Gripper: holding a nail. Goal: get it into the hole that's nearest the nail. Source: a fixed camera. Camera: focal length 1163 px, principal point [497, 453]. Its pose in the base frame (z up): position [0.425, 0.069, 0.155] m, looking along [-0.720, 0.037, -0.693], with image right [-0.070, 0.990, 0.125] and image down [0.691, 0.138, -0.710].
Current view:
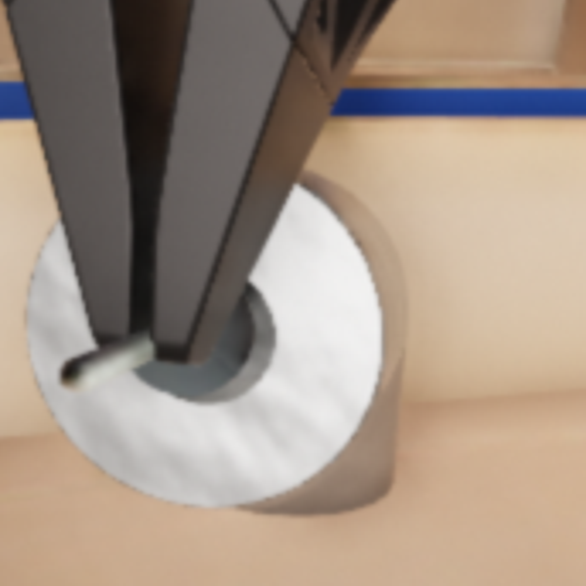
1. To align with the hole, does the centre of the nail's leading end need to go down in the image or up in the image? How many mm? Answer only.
down, 1 mm
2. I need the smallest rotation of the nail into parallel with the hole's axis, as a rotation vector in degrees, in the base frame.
[0, -1, 0]
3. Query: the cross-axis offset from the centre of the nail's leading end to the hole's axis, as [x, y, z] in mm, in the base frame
[0.5, 1.4, -0.8]
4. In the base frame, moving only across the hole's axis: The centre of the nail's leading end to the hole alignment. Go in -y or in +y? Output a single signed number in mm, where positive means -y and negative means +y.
-1
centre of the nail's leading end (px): [188, 328]
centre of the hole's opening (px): [204, 335]
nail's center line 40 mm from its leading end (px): [70, 380]
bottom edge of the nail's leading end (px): [192, 395]
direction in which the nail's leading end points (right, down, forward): [-0.01, -0.22, 0.98]
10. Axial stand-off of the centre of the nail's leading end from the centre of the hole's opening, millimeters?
Can't tell exactly when looking along the axis: probably 0 to 5 mm. A side view would help.
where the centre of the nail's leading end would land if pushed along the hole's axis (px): [193, 325]
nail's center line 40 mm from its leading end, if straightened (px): [70, 374]
